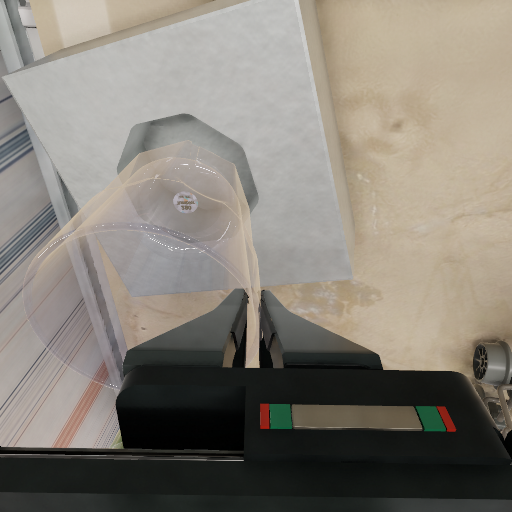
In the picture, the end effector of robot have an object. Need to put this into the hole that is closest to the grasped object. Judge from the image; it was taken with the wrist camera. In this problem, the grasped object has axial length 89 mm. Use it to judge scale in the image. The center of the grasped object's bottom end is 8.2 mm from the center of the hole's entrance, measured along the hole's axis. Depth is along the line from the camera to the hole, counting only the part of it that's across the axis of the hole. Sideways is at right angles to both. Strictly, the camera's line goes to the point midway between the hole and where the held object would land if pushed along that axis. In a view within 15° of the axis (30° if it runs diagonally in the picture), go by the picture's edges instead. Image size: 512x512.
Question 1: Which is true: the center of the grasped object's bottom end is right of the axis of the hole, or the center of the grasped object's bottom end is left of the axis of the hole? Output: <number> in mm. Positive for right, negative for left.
3.8

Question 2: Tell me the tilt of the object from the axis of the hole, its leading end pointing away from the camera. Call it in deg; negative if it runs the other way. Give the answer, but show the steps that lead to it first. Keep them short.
If it were straight, the object would be seen about 37° from end-on
It's seen about 31° from end-on
Its tail end leans 37 - 31 = 6° towards the camera, so its leading end points away from the camera
=> 6

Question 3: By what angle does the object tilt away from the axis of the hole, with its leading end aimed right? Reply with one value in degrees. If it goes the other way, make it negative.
-7

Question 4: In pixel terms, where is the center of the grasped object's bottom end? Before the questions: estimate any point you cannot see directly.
(186, 199)

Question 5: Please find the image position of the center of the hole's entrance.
(186, 185)

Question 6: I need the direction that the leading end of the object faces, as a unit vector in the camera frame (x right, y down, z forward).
[0.04, -0.59, 0.80]

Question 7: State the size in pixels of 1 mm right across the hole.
2.0

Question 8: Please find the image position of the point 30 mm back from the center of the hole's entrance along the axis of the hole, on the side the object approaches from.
(166, 216)

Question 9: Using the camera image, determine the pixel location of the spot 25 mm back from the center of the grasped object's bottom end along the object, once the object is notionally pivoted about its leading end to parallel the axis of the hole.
(169, 226)

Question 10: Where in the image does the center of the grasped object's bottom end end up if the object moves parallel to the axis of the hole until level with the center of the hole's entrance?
(191, 191)
